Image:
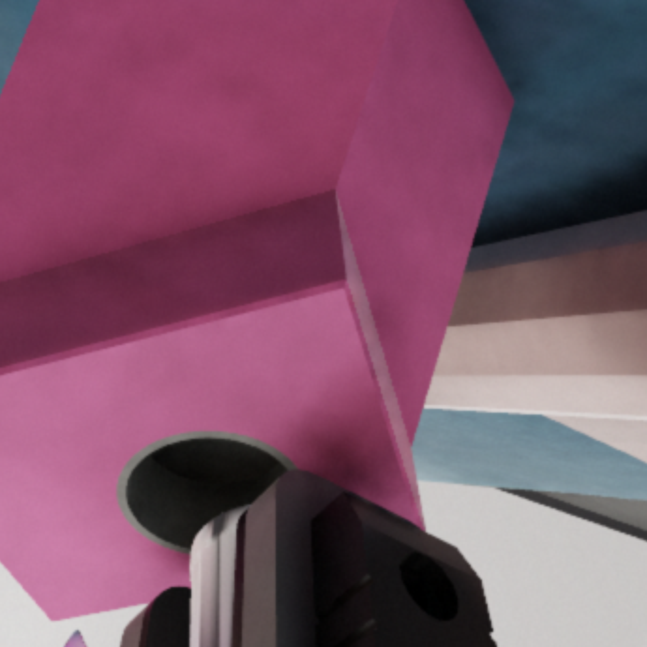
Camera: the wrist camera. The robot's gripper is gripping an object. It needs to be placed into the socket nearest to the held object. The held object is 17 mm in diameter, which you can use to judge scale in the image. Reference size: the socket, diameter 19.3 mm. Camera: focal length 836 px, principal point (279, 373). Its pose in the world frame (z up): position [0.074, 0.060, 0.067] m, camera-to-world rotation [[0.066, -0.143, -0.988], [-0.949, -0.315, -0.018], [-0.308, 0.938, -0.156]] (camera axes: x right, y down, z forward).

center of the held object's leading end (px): (265, 556)
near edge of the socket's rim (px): (212, 437)
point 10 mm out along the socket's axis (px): (207, 572)
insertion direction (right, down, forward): [-0.01, -0.65, 0.76]
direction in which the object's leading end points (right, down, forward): [-0.03, -0.59, 0.81]
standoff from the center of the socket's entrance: 3.4 mm
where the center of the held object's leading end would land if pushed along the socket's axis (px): (265, 532)
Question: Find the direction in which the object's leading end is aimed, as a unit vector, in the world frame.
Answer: [-0.71, 0.20, -0.67]
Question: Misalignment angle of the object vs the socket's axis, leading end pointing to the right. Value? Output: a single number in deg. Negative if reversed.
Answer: -1
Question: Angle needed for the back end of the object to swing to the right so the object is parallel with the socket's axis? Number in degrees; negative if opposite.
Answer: -1
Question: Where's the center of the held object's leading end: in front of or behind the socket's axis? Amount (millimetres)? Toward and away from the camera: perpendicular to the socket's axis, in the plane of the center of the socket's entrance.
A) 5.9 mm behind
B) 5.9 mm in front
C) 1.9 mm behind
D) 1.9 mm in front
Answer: A
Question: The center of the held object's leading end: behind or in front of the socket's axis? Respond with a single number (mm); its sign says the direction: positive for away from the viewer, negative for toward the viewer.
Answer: 5.9
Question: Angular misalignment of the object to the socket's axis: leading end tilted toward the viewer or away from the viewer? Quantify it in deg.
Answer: away, 5°
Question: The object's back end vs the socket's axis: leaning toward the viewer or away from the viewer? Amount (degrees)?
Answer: toward, 5°
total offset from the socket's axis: 8.6 mm
